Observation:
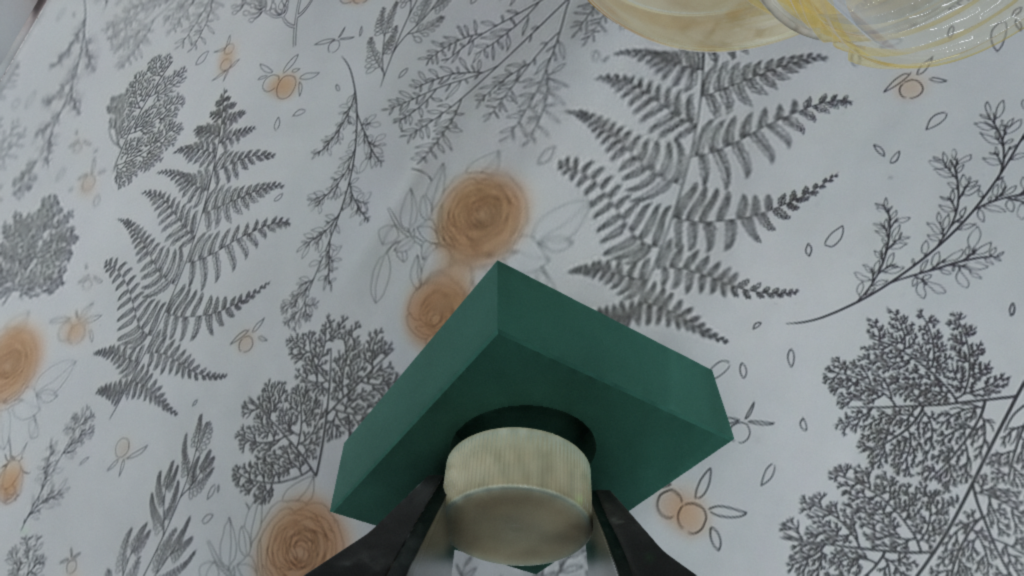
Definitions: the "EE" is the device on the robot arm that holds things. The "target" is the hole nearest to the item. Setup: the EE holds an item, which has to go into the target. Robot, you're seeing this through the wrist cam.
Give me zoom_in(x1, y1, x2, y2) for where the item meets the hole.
zoom_in(350, 276, 650, 576)
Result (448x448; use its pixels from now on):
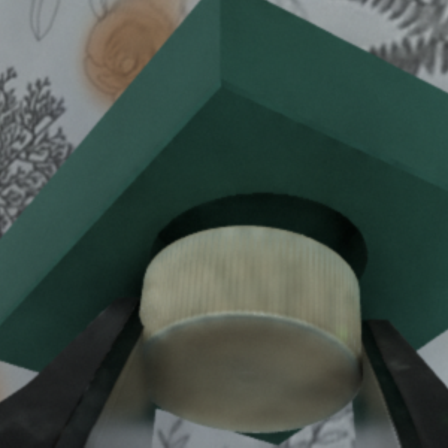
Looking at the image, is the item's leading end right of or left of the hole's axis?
left
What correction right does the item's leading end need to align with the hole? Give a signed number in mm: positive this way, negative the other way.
1.2
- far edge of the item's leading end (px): (253, 350)
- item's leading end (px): (251, 291)
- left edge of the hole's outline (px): (149, 265)
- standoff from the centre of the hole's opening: 3.6 mm
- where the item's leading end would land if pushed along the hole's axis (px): (250, 269)
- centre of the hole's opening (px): (258, 262)
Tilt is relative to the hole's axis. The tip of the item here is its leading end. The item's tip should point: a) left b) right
a
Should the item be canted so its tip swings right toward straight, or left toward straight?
Left
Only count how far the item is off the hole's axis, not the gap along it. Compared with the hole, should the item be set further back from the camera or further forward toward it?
Further forward
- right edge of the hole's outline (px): (367, 259)
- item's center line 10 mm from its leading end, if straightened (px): (252, 356)
